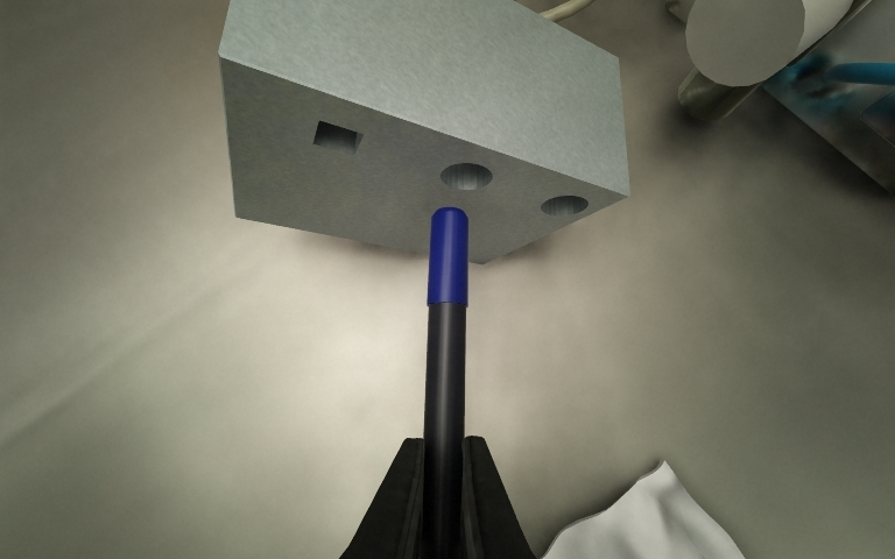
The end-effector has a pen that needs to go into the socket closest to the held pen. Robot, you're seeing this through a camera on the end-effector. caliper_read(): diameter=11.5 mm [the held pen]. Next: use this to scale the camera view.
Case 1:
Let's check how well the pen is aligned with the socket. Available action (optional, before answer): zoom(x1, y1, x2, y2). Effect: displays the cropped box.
zoom(290, 90, 570, 370)
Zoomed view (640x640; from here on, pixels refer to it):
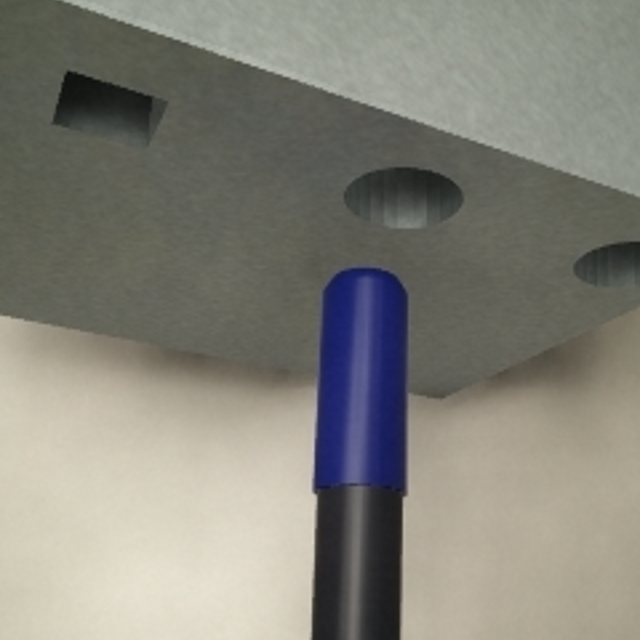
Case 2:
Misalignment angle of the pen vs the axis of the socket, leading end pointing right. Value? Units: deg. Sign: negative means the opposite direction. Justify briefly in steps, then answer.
Leading end at (365, 282)
30 mm back along its center line: (359, 509)
If it were straight, that would be at (355, 509)
The difference has a component of 3.8 px right
At about 8.24 px/mm, that's 3.8 / 8.24 = 0.5 mm
Its tail end leans asin(0.5 / 30) = 1° that way, so its leading end points left
Answer: -1
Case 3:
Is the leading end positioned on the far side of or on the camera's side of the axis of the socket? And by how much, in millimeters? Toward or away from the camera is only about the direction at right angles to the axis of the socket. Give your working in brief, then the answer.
Leading end at (365, 282), socket at (403, 199)
Gap along the axis ≈ 9.2 mm
Pushed straight in, it lands at (368, 218)
Its miss has a component of 20.0 px away from the camera
Scale that way ≈ 3.84 px/mm
Offset = 20.0 / 3.84 = 5.2 mm
Answer: 5.2 mm to the far side
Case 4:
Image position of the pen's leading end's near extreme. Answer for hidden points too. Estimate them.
(365, 264)
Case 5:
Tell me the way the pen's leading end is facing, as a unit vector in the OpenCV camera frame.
[0.03, -0.97, 0.26]
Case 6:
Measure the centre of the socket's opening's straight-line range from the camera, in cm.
11.6 cm
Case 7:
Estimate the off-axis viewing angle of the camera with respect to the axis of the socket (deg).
60
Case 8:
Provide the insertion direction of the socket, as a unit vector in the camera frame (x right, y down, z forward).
[0.04, -0.97, 0.26]
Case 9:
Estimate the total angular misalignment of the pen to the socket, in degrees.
1
